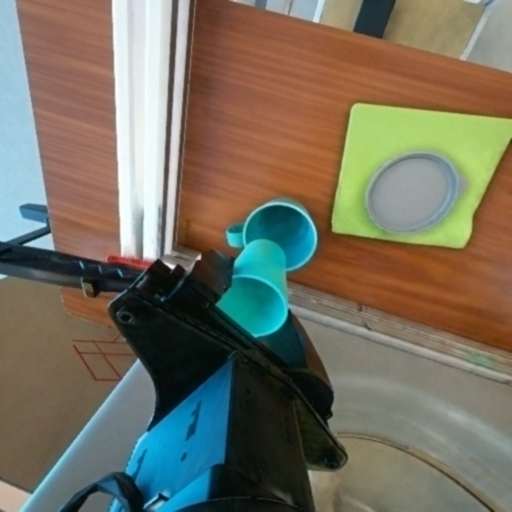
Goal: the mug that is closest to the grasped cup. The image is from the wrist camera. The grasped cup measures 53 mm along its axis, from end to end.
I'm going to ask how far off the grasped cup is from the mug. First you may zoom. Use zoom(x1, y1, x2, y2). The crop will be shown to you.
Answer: zoom(200, 130, 370, 300)
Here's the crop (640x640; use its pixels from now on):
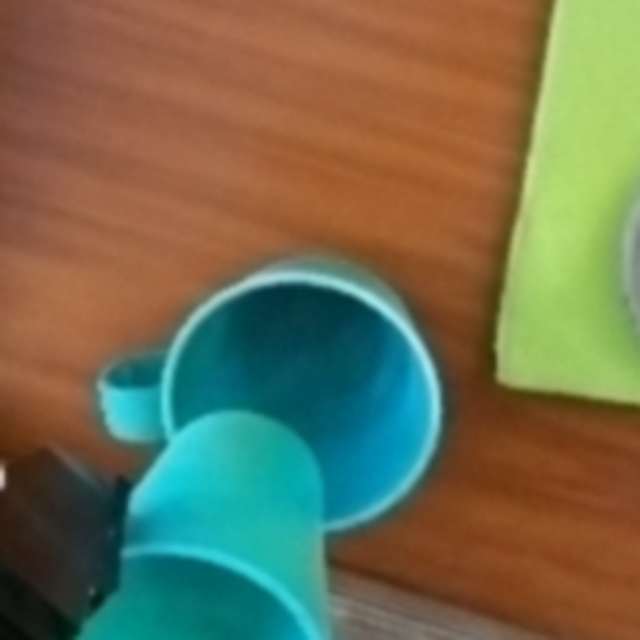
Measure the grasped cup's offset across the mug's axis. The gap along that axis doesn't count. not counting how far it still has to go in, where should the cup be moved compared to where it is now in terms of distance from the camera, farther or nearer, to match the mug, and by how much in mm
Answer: nearer, 4 mm
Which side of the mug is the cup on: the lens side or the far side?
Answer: the far side
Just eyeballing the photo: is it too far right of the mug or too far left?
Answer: It's too far left.
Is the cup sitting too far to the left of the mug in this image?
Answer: Yes
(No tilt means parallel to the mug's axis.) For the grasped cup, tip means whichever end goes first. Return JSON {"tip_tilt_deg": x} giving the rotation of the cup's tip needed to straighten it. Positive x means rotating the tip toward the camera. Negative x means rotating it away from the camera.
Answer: {"tip_tilt_deg": -3}
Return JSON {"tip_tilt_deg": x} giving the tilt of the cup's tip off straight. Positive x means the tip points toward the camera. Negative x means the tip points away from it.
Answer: {"tip_tilt_deg": 3}
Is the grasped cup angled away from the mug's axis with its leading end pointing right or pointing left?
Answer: Left
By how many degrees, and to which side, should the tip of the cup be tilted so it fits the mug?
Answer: 2° to the right
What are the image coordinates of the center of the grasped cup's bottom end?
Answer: [241, 481]
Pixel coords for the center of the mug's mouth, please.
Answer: [296, 412]
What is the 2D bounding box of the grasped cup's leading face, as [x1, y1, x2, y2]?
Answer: [162, 408, 322, 548]
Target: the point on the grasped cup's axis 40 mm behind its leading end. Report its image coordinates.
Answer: [199, 613]
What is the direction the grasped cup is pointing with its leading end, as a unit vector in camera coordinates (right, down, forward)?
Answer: [0.19, -0.49, 0.85]
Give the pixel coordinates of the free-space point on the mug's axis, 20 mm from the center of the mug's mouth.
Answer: [283, 453]
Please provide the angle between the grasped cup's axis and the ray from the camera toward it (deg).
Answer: 31 degrees
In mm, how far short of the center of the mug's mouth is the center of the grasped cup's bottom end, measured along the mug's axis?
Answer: 28 mm
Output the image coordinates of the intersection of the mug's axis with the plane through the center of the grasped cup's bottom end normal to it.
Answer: [277, 471]
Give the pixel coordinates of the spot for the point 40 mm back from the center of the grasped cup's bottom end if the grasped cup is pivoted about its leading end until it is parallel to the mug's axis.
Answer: [195, 601]
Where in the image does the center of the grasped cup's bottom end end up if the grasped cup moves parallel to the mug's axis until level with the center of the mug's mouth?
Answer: [264, 421]
